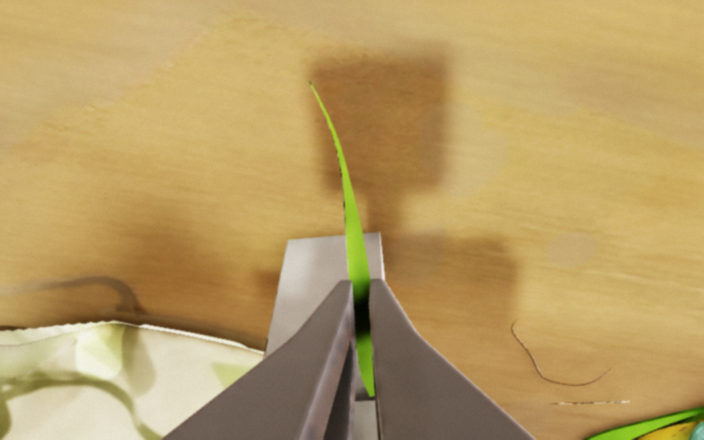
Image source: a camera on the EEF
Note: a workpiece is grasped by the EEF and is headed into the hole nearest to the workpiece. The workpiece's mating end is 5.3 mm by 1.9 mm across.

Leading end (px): (372, 393)
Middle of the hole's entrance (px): (363, 394)
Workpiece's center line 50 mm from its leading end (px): (349, 226)
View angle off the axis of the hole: 35°
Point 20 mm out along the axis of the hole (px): (354, 346)
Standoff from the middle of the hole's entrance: 2.5 mm
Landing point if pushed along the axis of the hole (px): (373, 399)
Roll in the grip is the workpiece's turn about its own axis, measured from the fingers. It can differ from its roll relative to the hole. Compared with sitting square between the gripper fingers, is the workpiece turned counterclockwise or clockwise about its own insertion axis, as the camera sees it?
Counterclockwise
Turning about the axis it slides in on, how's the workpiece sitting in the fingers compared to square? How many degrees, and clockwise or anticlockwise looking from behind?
11 degrees anticlockwise
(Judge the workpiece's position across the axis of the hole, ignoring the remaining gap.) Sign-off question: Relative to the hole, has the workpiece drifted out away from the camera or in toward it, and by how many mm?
In toward the camera, 2.1 mm
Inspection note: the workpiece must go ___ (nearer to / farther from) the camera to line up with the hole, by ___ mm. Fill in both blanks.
Farther from, 2.1 mm
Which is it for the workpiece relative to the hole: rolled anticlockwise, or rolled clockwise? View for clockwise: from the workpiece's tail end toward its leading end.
Anticlockwise
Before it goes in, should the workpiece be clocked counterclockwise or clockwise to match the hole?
clockwise
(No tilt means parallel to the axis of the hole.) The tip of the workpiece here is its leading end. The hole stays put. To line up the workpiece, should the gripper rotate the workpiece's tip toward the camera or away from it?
Rotate the tip 11° away from the camera.
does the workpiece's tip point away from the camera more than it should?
no
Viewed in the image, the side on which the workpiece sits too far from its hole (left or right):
Right
